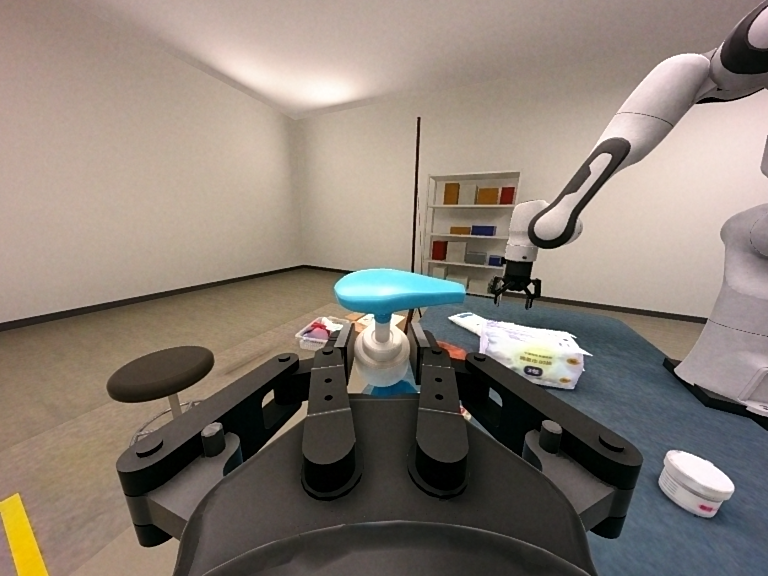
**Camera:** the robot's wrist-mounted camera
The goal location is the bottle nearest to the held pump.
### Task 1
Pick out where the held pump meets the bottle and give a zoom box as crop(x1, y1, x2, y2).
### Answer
crop(270, 210, 480, 420)
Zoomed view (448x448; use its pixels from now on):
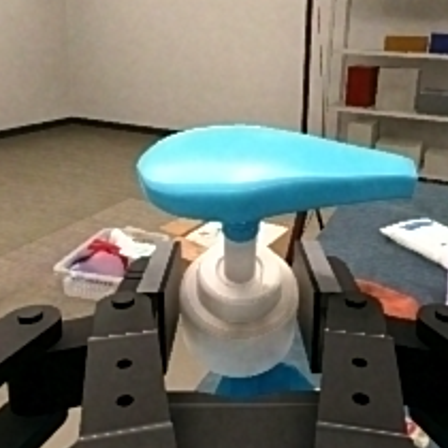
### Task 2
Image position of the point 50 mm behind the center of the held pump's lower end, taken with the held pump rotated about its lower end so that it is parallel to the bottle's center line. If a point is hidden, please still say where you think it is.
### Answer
(243, 170)
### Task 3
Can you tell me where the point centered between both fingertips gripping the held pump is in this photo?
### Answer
(238, 277)
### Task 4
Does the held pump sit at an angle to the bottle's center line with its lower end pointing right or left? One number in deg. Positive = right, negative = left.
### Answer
0
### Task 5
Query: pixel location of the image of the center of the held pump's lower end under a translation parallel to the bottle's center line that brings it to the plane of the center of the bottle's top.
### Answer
(237, 359)
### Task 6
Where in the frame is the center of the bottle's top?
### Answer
(265, 390)
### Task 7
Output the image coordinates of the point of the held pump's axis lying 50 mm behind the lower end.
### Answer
(240, 209)
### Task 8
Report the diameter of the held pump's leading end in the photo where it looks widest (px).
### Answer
113 px
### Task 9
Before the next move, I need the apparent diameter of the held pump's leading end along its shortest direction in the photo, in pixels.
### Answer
99 px
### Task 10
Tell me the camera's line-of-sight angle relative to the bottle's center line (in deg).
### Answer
51°
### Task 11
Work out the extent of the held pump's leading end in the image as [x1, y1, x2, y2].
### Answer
[182, 277, 294, 377]
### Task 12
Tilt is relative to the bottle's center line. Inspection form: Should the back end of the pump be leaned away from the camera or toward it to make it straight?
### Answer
The back end should be leaned 24° away from the camera.
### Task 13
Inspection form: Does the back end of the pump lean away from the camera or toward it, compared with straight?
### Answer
The back end leans 24° toward the camera.
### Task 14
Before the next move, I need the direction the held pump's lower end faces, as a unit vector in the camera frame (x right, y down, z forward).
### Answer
[-0.02, 0.77, 0.64]
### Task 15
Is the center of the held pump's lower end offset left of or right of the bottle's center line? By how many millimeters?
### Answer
Left, 9.1 mm
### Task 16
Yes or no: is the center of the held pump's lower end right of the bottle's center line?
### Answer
No
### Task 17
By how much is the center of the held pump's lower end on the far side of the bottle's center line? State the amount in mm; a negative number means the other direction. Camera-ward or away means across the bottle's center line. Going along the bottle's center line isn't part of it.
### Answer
13.3
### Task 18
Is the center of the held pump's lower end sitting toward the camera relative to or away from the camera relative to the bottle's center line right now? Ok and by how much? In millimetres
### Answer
Away, 13.3 mm
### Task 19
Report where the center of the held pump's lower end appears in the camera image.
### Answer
(238, 323)
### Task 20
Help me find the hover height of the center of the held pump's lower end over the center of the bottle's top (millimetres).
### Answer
13.4 mm
